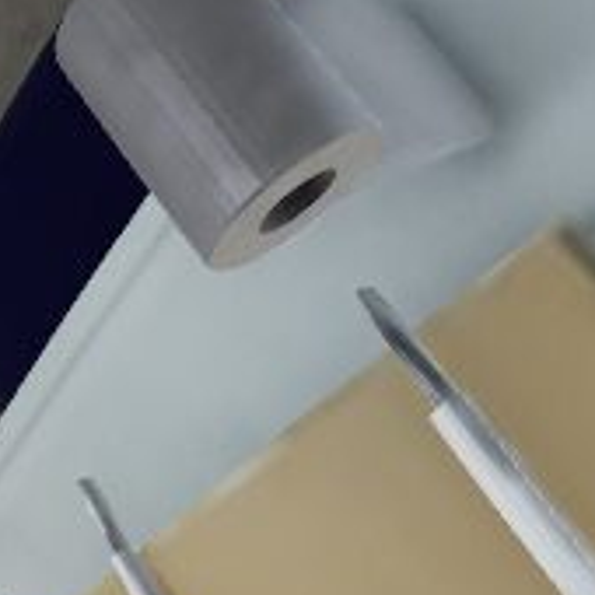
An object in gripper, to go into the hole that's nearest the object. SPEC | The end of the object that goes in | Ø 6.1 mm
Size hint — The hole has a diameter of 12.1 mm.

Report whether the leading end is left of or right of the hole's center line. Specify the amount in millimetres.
0.5 mm left
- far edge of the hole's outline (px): [305, 210]
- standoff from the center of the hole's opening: 13.6 mm

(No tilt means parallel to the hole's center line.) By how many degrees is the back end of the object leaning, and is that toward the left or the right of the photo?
2.4°, toward the left.

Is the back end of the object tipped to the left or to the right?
left
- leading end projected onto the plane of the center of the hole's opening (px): [294, 203]

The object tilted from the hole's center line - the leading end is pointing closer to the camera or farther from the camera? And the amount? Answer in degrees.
6.9° farther

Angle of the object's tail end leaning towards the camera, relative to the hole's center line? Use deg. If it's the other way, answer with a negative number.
6.9
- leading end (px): [364, 289]
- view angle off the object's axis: 76.1°
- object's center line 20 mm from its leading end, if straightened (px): [471, 419]
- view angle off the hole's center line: 76.0°
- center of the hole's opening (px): [298, 201]
